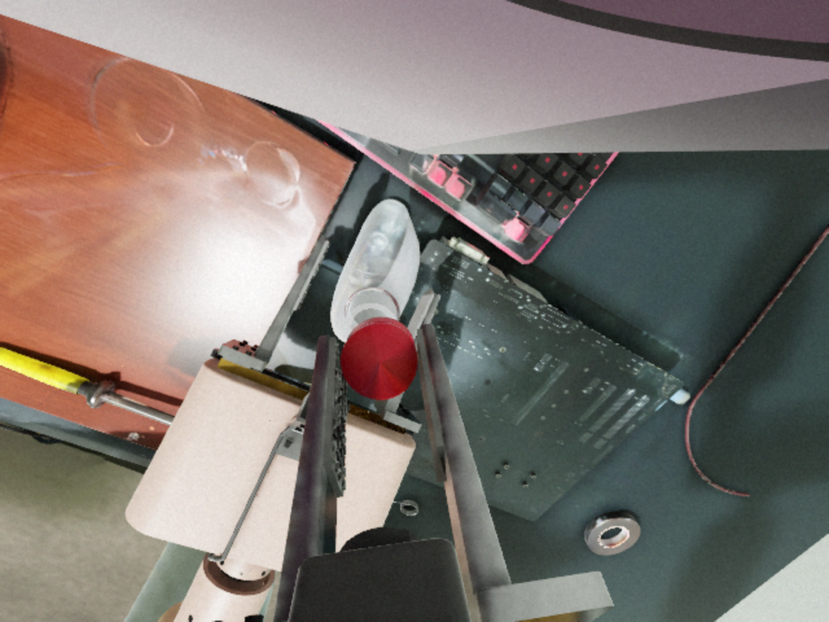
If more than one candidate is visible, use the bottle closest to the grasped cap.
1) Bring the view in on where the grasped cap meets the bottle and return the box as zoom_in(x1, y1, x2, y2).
zoom_in(300, 280, 450, 430)
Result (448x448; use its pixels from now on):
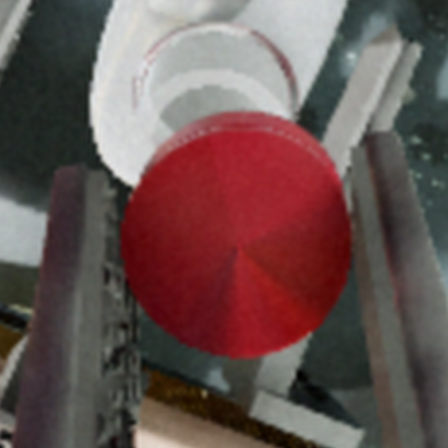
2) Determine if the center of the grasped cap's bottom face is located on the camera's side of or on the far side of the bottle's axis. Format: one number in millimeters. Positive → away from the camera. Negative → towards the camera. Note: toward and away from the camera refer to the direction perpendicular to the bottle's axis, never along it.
0.1
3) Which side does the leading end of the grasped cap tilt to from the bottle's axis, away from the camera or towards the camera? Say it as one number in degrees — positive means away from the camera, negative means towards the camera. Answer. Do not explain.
16
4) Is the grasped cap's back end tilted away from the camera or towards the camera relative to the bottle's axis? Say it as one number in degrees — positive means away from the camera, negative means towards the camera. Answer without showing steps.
-16
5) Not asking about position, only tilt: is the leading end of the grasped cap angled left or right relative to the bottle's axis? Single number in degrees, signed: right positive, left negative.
2
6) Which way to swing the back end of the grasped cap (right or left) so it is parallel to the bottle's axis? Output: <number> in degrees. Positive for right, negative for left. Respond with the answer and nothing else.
2
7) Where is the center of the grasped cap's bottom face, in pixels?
(241, 216)
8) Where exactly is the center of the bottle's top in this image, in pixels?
(213, 140)
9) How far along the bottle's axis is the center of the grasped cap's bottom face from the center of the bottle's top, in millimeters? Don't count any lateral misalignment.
24.9 mm
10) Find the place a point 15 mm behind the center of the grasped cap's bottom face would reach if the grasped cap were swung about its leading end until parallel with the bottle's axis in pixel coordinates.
(240, 271)
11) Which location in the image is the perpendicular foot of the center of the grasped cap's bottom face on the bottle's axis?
(207, 214)
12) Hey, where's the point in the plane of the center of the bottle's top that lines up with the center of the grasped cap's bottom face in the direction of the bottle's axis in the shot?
(243, 142)
